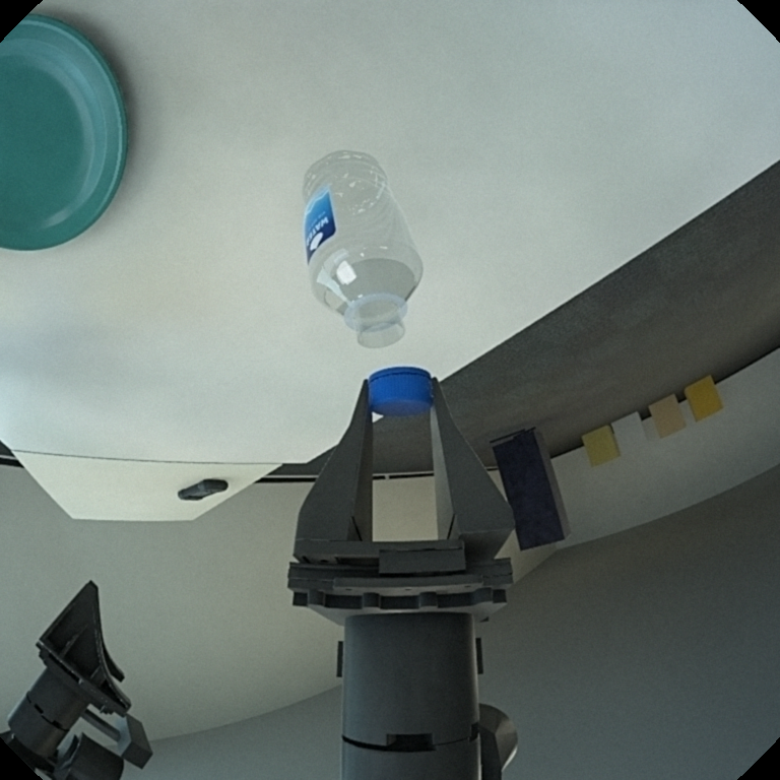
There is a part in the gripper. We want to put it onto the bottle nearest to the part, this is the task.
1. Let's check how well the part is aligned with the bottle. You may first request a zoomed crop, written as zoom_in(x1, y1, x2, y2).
zoom_in(280, 280, 440, 440)
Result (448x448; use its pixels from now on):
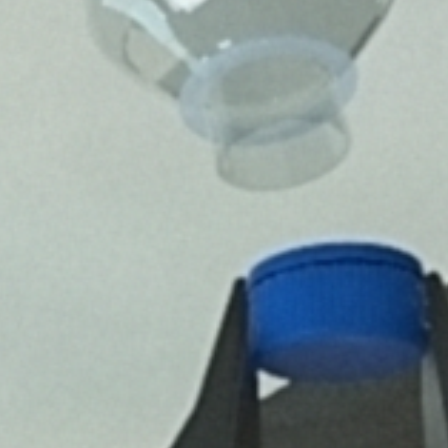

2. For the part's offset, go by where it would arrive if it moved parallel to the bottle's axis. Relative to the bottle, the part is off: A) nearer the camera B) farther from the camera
B

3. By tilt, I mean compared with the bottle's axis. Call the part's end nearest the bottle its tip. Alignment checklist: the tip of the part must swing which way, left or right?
left

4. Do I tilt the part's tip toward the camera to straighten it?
No.
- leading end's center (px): (335, 275)
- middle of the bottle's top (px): (284, 154)
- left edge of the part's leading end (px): (247, 283)
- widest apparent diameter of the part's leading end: 178 px
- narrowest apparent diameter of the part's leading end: 64 px
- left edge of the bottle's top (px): (215, 172)
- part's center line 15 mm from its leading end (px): (340, 360)
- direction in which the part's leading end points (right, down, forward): [-0.05, -0.94, 0.33]
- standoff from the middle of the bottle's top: 20 mm
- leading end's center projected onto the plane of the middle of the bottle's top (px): (310, 176)
